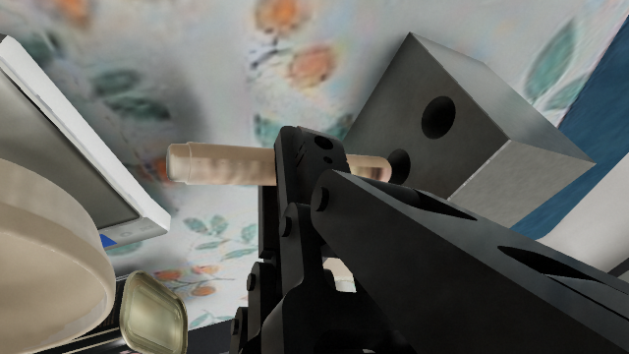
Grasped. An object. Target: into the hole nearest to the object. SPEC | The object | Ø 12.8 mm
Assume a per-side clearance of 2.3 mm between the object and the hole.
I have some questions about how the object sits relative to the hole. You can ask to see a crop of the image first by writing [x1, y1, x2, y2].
[340, 90, 450, 200]
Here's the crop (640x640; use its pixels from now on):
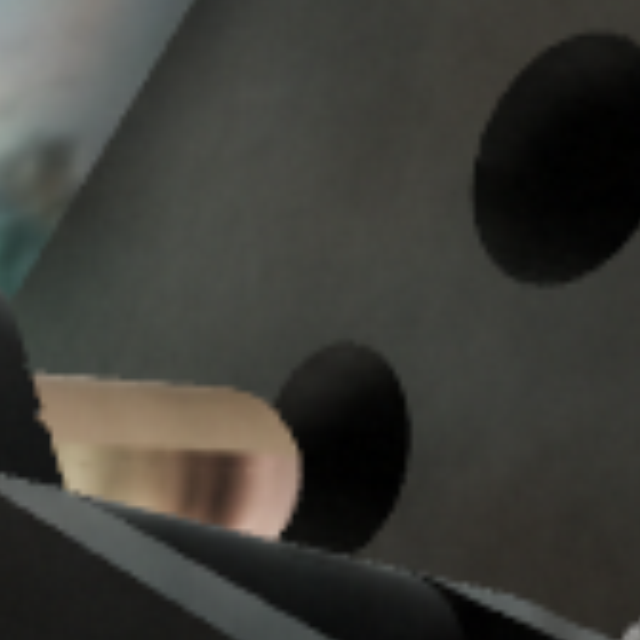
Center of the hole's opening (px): [330, 452]
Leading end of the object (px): [263, 478]
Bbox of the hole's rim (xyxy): [259, 342, 410, 563]
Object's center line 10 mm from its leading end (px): [161, 473]
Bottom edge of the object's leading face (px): [255, 548]
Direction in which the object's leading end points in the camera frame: [0.85, 0.03, 0.53]
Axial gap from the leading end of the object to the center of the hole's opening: 0.0090 m
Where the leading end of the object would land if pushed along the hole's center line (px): [357, 493]

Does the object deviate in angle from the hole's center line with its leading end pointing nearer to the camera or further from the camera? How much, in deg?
6 degrees further

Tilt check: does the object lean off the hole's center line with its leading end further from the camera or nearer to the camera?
Further

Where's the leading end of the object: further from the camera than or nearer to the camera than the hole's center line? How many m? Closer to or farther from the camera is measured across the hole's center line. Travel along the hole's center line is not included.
0.0038 m nearer

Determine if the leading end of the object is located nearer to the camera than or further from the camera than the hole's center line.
Nearer

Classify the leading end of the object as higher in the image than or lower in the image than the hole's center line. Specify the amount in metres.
0.0028 m lower
